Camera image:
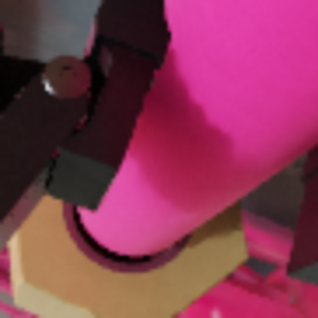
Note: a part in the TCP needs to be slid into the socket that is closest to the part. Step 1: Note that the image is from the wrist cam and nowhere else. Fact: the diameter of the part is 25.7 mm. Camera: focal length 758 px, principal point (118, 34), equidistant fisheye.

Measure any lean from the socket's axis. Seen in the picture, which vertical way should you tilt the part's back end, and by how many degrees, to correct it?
Up, 2°
